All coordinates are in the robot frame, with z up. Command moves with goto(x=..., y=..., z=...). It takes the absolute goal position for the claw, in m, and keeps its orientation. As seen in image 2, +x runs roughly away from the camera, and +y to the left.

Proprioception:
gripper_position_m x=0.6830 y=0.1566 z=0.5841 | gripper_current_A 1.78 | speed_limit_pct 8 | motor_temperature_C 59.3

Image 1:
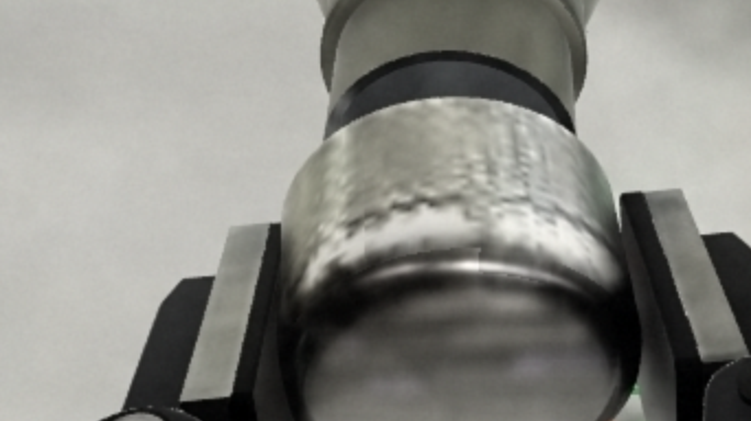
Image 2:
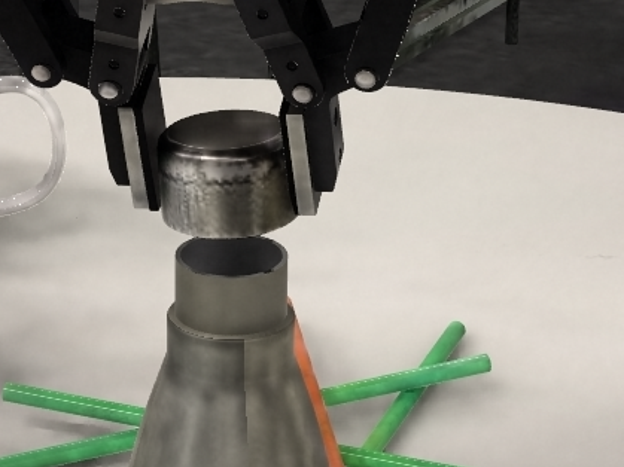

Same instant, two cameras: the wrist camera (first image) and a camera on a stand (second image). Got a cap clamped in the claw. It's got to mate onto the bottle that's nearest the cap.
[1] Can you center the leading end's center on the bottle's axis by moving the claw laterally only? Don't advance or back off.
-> goto(x=0.6830, y=0.1567, z=0.5841)
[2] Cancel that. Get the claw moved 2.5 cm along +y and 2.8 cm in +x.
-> goto(x=0.7110, y=0.1816, z=0.5841)
